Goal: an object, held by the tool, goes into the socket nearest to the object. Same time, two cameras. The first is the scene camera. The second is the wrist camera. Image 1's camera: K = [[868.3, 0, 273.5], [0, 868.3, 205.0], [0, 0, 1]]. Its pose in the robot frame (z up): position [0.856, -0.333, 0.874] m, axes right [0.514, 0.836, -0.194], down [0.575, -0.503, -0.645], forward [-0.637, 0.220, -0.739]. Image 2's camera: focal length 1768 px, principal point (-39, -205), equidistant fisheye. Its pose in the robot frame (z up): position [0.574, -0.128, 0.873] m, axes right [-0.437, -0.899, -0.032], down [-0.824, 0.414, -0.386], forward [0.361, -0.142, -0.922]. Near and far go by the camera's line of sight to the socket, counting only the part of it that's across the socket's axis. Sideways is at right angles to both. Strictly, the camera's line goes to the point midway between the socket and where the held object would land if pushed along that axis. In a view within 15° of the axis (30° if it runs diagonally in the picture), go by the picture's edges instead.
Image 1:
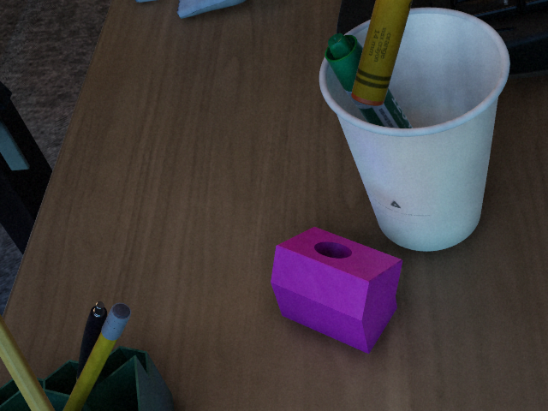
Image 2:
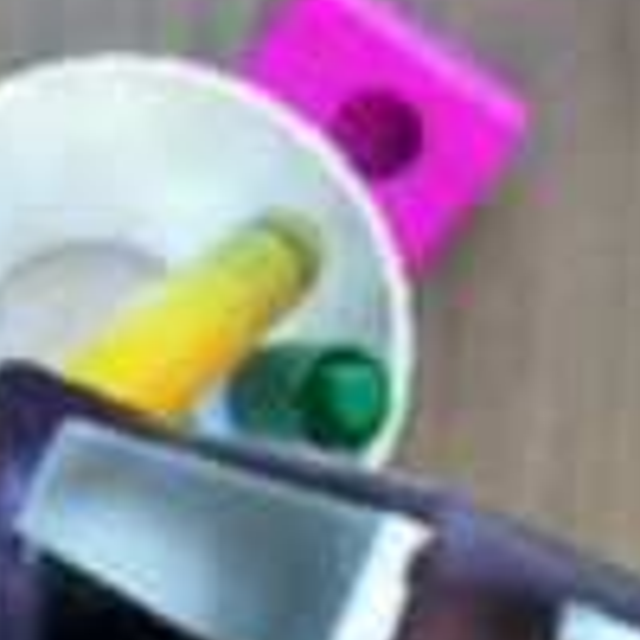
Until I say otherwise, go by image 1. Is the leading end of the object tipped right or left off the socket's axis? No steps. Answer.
Left
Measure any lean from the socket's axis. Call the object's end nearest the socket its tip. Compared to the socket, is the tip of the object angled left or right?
Left.
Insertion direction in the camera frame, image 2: [0.37, -0.07, 0.93]
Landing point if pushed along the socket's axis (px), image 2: (357, 129)
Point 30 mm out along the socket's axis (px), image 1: (342, 194)
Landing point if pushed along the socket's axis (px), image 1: (340, 251)
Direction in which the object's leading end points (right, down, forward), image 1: [-0.21, 0.88, 0.42]
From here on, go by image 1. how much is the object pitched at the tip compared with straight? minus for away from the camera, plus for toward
-3°
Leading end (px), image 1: (367, 100)
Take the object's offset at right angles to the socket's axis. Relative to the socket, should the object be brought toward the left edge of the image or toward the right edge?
It should be brought toward the left edge.
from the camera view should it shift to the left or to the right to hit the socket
to the left
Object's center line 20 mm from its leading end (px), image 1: (378, 59)
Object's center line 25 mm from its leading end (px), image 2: (228, 296)
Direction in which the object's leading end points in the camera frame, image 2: [0.44, 0.00, 0.90]
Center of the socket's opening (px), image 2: (375, 135)
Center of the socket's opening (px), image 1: (333, 249)
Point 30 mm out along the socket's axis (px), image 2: (350, 177)
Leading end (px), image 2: (277, 254)
